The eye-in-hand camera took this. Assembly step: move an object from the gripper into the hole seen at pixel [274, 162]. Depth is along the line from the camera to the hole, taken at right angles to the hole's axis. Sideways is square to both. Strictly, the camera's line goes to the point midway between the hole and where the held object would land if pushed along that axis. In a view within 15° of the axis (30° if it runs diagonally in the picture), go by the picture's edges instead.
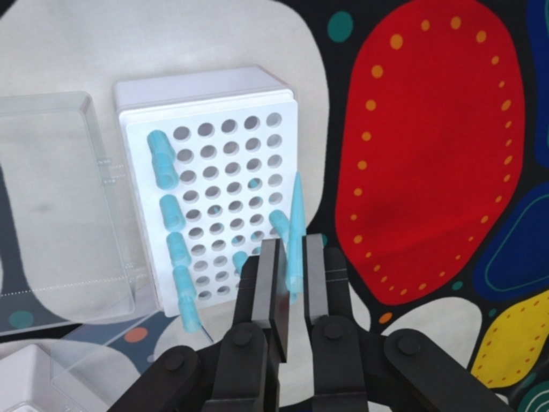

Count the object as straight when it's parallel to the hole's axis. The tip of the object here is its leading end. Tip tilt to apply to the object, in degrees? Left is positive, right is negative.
+21.9°
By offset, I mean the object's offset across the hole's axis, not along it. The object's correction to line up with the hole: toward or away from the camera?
Toward
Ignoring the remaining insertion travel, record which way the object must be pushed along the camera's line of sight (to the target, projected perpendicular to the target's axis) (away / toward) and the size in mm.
Toward, 6.9 mm
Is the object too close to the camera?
No.
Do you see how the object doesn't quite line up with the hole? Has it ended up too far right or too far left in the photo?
It's ended up too far right.
